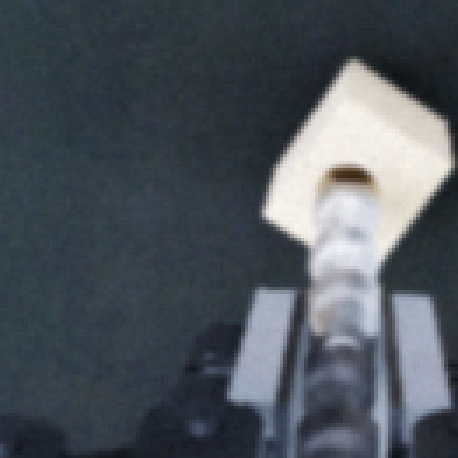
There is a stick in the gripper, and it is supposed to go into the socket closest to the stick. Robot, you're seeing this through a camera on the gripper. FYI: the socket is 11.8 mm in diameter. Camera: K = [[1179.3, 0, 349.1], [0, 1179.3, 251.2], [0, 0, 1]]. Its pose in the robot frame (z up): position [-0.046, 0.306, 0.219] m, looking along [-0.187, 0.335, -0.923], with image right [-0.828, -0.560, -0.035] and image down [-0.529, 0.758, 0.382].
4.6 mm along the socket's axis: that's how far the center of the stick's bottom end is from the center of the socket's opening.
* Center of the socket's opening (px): [347, 197]
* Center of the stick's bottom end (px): [346, 209]
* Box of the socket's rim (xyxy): [314, 164, 381, 229]
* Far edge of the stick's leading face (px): [343, 238]
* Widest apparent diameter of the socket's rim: 68 px
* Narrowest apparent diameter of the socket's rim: 64 px
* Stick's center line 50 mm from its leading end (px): [339, 378]
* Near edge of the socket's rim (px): [351, 164]
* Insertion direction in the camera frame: [0.04, -0.38, 0.92]
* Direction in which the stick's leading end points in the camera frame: [0.02, -0.48, 0.88]
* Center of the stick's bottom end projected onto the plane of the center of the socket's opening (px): [347, 200]

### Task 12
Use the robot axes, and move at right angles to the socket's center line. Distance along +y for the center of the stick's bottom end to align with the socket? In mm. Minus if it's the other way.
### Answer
-0.5

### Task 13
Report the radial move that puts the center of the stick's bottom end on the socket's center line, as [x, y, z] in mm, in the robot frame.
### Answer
[0.3, -0.5, 0.0]

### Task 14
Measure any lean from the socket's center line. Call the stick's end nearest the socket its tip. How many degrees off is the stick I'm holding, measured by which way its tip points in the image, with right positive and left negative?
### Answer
-2°

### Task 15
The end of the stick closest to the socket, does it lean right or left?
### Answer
It leans left.

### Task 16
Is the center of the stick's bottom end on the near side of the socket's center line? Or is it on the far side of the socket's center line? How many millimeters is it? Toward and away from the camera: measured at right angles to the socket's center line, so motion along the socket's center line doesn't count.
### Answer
Far side, 0.5 mm

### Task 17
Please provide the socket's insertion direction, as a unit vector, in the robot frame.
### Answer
[0.00, 0.00, -1.00]

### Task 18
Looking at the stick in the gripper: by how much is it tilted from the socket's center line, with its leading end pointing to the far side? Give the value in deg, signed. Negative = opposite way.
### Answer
-6

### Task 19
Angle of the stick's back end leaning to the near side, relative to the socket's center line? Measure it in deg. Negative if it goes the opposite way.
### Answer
-6
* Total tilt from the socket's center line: 6°
